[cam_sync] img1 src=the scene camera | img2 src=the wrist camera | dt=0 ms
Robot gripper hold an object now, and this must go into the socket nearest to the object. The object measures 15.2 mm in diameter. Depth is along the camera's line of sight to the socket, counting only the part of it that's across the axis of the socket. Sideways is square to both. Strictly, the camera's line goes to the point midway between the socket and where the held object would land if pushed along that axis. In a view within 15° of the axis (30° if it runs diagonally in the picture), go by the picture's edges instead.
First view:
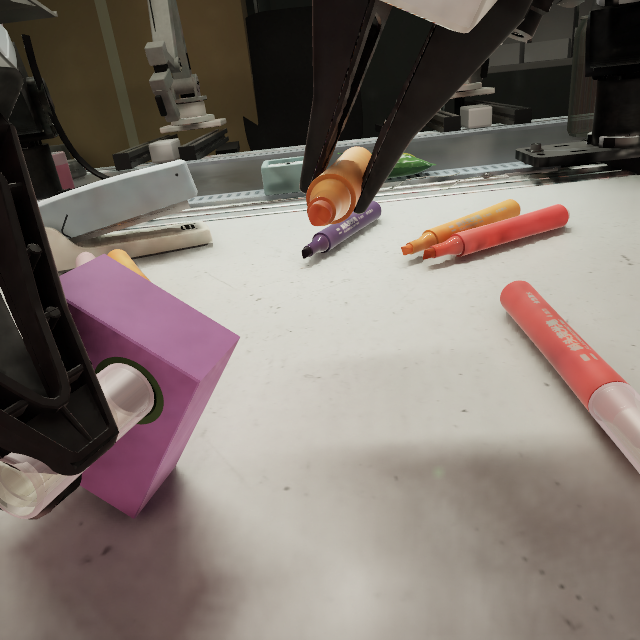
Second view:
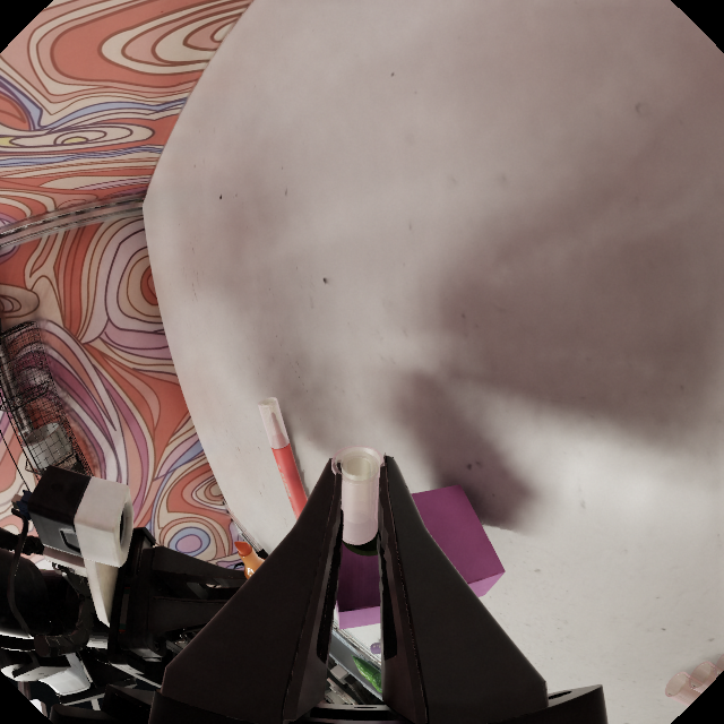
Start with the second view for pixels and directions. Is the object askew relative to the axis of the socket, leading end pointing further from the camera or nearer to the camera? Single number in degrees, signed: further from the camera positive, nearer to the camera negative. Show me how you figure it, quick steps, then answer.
Leading end at x=356, y=527
30 mm back along its center line: x=357, y=476
If it were straight, that would be at x=359, y=474
The difference has a component of 3.0 px nearer to the camera
At about 2.48 px/mm, that's 3.0 / 2.48 = 1.2 mm
Its tail end leans asin(1.2 / 30) = 2° that way, so its leading end points further from the camera
Answer: +2
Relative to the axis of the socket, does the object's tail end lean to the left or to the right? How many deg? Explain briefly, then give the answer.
Leading end at x=356, y=527
30 mm back along its center line: x=357, y=476
If it were straight, that would be at x=359, y=474
The difference has a component of 1.7 px to the left
At about 3.37 px/mm, that's 1.7 / 3.37 = 0.5 mm
Its tail end leans asin(0.5 / 30) = 1° that way, so its leading end points to the right
Answer: Left, 1 deg
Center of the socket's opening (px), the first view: x=128, y=391
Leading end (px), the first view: x=127, y=390
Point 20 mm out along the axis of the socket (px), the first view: x=76, y=439
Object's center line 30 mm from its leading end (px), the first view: x=35, y=465
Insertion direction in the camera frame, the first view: [0.28, -0.42, 0.86]
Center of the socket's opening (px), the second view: x=367, y=532
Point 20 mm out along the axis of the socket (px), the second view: x=371, y=501
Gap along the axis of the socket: 3.5 mm
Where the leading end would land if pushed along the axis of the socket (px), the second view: x=356, y=531
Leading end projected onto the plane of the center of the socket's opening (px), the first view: x=135, y=382
